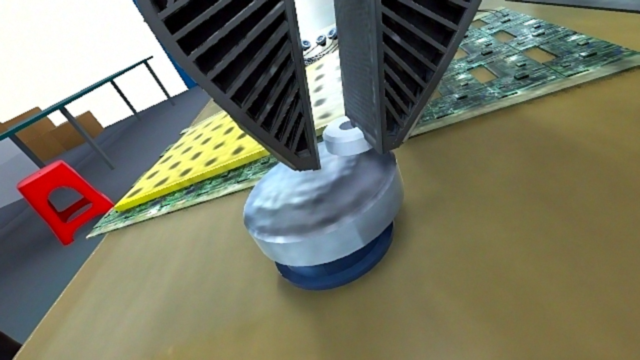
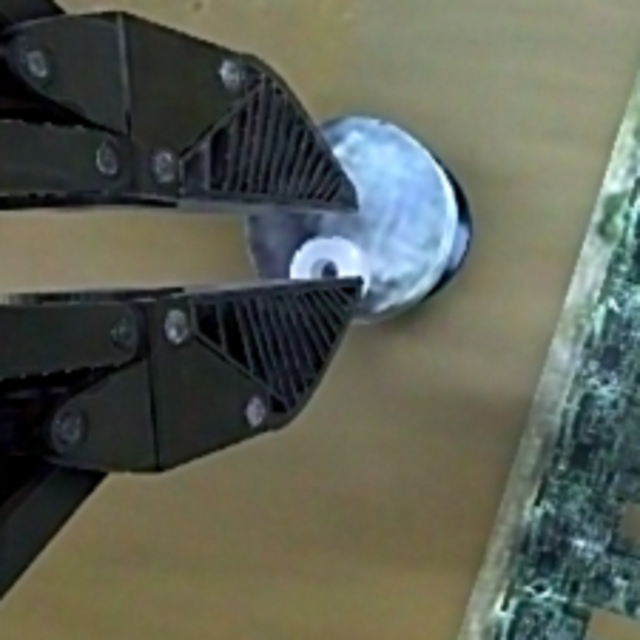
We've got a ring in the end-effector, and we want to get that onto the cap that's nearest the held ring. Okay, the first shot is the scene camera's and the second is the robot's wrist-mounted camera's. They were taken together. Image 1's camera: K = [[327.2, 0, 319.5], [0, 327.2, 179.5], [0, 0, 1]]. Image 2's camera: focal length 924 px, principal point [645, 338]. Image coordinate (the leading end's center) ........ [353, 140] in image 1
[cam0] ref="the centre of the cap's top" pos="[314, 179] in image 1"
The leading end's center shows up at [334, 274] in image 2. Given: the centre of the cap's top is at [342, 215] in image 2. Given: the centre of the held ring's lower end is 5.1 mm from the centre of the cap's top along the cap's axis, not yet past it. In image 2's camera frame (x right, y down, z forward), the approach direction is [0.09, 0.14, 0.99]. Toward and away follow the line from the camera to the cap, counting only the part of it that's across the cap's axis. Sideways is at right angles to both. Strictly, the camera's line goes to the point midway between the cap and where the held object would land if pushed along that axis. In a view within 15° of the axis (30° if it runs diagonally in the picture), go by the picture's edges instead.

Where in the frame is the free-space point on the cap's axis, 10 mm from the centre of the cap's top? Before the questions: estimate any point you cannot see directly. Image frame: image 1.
[300, 150]
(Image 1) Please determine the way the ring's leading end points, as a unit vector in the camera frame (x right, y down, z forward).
[0.27, 0.81, 0.52]
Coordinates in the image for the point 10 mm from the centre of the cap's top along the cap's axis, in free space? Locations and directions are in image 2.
[323, 202]
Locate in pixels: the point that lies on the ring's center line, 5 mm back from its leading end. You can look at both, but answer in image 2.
[324, 272]
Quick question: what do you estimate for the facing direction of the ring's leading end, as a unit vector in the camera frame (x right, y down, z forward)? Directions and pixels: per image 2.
[0.10, 0.02, 0.99]
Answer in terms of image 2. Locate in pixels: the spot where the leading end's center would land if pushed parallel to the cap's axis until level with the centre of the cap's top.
[344, 279]
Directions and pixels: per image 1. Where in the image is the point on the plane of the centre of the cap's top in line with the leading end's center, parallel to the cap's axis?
[359, 155]
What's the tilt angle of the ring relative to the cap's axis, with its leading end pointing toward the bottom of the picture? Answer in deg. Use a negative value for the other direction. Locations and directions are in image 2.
-6.1
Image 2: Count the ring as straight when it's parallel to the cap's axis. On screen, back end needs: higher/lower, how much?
Higher, 6.1°
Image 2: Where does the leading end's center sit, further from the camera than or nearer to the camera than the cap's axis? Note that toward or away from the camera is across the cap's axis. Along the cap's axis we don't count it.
Nearer
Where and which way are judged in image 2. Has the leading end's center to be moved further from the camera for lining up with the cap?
Yes
